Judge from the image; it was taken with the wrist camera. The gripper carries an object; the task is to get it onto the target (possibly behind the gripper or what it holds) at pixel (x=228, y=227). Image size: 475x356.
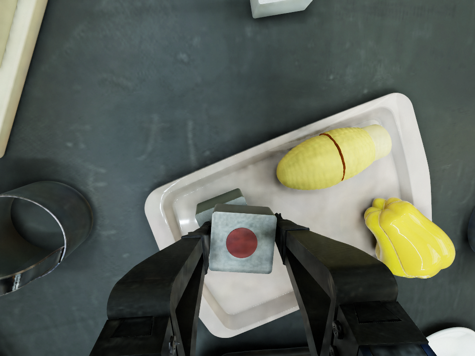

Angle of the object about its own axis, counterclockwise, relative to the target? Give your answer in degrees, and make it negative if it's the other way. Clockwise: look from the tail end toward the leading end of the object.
-25
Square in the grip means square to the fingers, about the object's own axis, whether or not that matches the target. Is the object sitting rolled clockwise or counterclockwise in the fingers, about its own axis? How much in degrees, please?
Clockwise, 7°
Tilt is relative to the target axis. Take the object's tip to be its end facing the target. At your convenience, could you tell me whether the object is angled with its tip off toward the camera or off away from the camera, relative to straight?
Away
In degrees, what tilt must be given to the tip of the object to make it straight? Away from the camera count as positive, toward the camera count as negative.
-9°
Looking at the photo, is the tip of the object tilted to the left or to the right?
To the right.
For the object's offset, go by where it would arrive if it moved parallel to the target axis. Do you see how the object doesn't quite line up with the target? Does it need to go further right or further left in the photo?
It needs to go further left.
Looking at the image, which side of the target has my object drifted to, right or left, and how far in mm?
Right, 8.0 mm
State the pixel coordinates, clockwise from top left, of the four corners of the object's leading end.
(215, 203), (270, 206), (266, 257), (211, 254)
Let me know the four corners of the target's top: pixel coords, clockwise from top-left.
(193, 215), (244, 195), (260, 239), (213, 258)
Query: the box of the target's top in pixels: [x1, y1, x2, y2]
[193, 195, 260, 258]
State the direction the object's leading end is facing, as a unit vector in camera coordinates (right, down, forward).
[-0.03, -0.11, 0.99]
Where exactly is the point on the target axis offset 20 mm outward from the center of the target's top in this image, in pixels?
(231, 242)
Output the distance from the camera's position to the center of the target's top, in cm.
16.1 cm
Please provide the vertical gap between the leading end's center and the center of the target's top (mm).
7.7 mm
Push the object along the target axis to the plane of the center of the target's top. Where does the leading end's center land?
(239, 225)
